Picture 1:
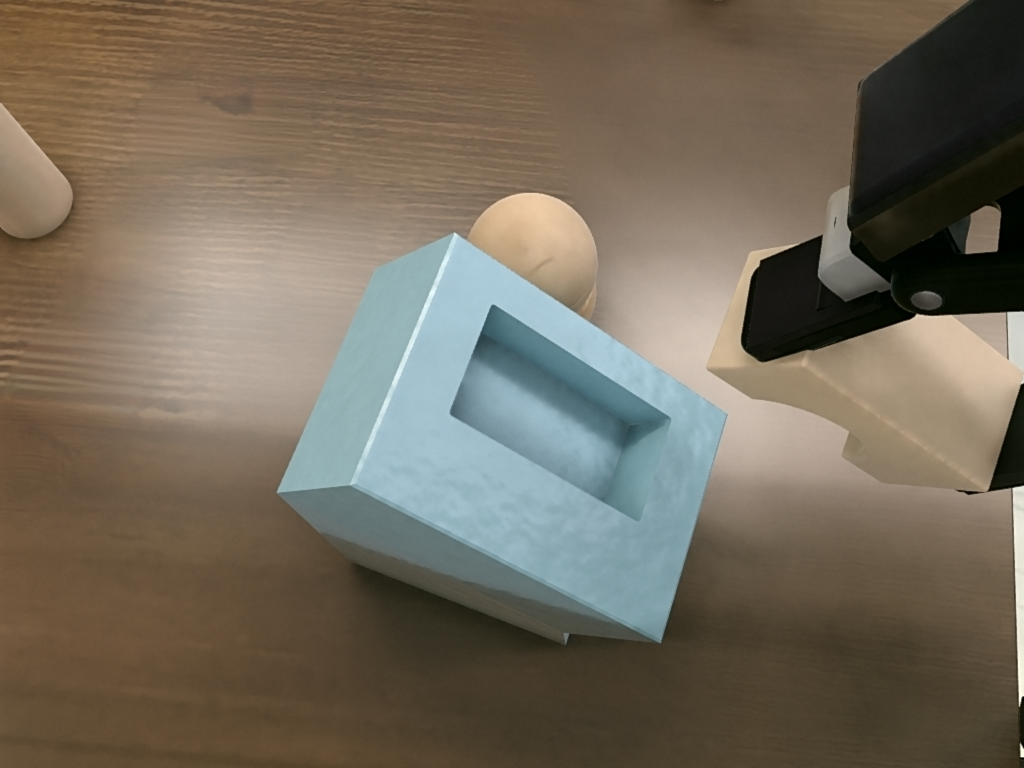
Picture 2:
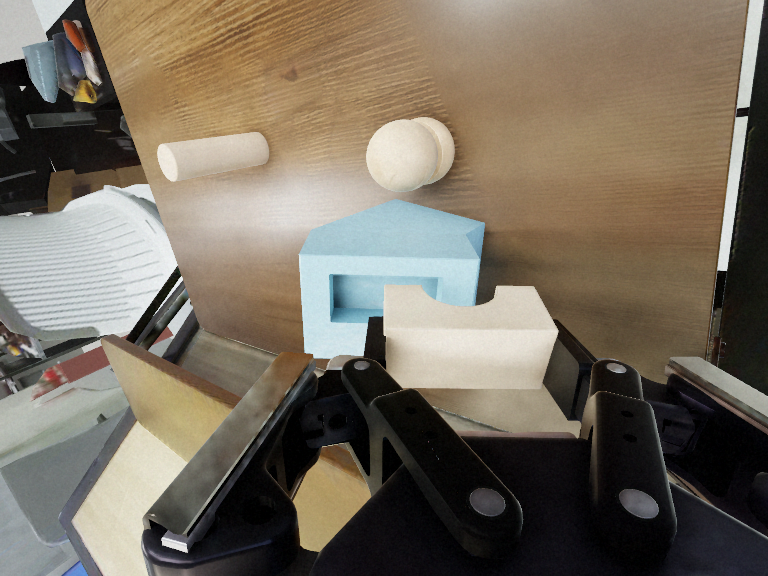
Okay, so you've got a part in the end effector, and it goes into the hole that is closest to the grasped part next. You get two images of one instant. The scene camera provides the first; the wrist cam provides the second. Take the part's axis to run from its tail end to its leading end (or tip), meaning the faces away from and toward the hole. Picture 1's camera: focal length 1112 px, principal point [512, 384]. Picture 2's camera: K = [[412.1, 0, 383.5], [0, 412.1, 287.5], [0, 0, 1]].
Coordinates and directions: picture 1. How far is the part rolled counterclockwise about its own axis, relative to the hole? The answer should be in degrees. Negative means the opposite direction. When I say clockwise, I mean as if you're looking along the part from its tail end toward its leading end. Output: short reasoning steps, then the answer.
Across its leading end, its midline runs from [797, 429] to [837, 315]
Matched to the hole, that would run from [796, 429] to [838, 316]
So it's rolled about 1° counterclockwise
So: 1
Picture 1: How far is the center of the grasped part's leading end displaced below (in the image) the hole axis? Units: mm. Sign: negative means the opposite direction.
-0.9
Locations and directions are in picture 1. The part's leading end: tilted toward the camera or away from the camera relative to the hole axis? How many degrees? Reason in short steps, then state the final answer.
If it were straight, the part would be seen about 50° from end-on
It's seen about 46° from end-on
Its tail end leans 50 - 46 = 4° toward the camera, so its leading end points away from the camera
So: away, 4 deg
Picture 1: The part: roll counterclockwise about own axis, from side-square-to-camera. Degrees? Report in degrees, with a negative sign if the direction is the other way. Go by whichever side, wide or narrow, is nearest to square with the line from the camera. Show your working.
Across its leading end, its midline runs from [797, 429] to [837, 315]
Square to the camera, that would run from [819, 435] to [816, 308]
So it's rolled about 28° clockwise
So: -28
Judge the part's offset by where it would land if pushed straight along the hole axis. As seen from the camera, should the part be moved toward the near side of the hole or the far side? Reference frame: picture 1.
near
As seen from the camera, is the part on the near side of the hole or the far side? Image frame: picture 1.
far
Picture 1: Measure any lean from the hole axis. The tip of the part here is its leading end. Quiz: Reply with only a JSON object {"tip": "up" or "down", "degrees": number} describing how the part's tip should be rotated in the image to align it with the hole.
{"tip": "down", "degrees": 6}
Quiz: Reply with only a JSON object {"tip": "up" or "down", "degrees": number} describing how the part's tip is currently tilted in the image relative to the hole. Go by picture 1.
{"tip": "up", "degrees": 6}
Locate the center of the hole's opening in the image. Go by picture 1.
[568, 416]
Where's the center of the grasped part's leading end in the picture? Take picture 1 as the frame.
[817, 372]
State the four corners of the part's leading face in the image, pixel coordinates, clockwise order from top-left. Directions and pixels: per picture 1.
[748, 250], [918, 374], [881, 484], [703, 369]
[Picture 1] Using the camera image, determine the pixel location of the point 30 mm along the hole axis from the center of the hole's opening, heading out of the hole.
[647, 403]
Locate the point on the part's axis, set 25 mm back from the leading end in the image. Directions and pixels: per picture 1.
[906, 369]
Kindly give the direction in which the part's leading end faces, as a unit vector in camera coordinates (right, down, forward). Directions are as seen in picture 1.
[-0.50, 0.01, 0.86]
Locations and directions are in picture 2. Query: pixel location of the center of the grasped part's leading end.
[455, 313]
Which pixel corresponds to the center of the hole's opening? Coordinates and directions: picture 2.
[385, 300]
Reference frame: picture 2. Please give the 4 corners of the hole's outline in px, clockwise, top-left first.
[328, 274], [443, 277], [438, 325], [330, 322]
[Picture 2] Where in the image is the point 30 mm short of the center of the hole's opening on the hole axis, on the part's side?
[386, 328]
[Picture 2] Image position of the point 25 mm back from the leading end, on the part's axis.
[464, 353]
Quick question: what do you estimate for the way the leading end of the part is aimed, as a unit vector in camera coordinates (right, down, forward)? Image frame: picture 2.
[0.00, -0.55, 0.84]
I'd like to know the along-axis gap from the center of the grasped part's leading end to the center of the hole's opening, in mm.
49.8 mm
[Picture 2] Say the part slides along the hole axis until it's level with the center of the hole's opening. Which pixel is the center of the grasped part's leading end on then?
[440, 267]
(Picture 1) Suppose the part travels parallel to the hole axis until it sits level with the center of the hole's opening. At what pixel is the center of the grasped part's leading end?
[671, 396]
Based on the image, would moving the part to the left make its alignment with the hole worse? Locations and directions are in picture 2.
No
